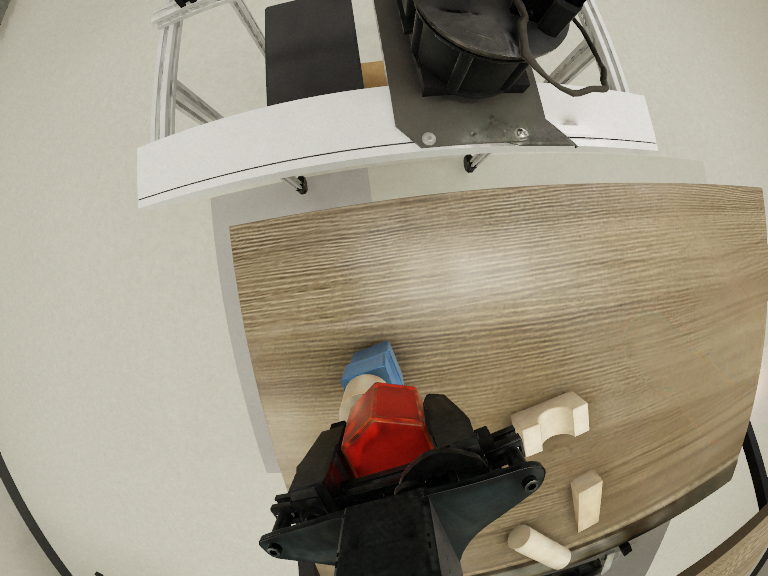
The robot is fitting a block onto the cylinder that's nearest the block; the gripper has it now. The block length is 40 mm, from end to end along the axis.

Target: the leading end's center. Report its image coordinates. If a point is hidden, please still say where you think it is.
[389, 413]
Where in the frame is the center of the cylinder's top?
[365, 417]
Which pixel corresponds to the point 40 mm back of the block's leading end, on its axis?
[389, 455]
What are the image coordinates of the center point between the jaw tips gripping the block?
[391, 430]
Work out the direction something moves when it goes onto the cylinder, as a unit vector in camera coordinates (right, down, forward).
[0.00, -0.10, 1.00]
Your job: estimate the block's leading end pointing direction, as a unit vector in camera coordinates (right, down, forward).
[0.01, -0.11, 0.99]
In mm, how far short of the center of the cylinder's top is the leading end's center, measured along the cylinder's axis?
0.7 mm
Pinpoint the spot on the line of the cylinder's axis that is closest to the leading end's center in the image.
[365, 418]
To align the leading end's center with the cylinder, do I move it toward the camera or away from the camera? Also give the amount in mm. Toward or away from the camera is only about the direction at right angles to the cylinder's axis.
Away, 3.4 mm
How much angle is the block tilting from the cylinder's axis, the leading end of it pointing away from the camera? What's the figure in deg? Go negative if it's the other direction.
0
